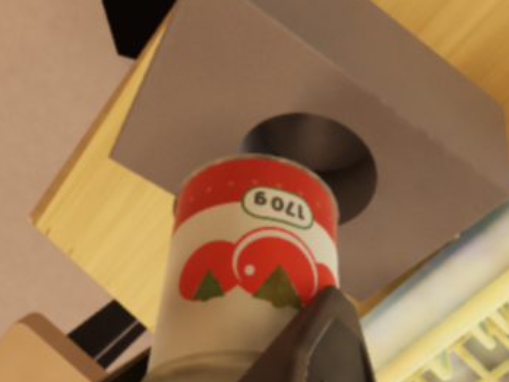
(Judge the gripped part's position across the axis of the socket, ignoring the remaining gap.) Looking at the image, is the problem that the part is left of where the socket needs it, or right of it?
It's left of it.

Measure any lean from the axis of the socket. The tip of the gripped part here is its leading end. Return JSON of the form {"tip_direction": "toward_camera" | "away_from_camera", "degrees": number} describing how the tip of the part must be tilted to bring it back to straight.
{"tip_direction": "away_from_camera", "degrees": 1.6}

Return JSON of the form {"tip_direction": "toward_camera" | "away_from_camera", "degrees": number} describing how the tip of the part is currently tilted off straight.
{"tip_direction": "toward_camera", "degrees": 1.6}

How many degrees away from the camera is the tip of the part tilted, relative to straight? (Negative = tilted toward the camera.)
-1.6°

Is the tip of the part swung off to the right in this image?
No.

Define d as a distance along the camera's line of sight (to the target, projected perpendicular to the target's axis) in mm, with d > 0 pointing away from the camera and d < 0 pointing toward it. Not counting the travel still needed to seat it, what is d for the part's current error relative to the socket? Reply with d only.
-8.7

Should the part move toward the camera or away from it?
away
